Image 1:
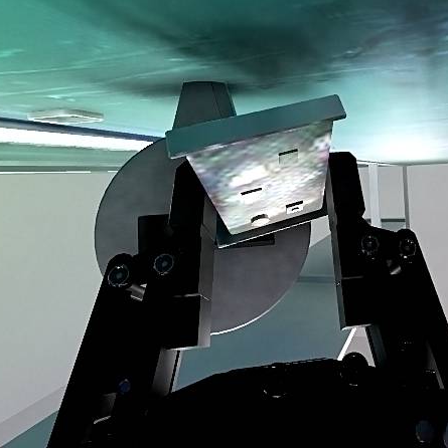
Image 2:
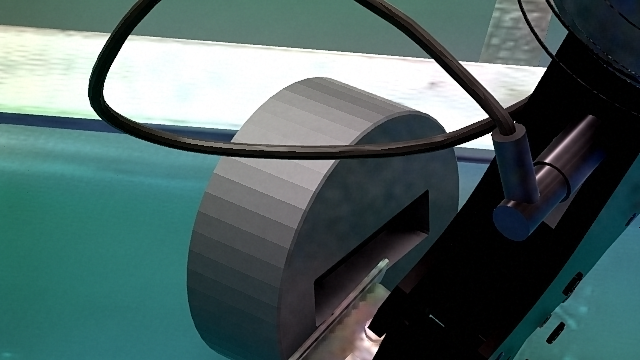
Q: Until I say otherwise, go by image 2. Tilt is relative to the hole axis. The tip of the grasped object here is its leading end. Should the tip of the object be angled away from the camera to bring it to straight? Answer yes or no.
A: yes

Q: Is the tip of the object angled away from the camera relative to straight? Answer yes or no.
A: no

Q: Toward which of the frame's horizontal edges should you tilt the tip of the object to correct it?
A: Toward the bottom edge

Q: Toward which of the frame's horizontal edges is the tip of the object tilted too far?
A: Toward the top edge

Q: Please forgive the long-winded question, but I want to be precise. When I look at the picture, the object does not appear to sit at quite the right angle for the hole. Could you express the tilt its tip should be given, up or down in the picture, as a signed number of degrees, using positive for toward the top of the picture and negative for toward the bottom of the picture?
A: -16°

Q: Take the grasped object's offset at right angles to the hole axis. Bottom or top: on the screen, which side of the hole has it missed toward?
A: bottom

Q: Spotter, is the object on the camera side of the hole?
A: Yes

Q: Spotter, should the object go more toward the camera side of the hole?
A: No
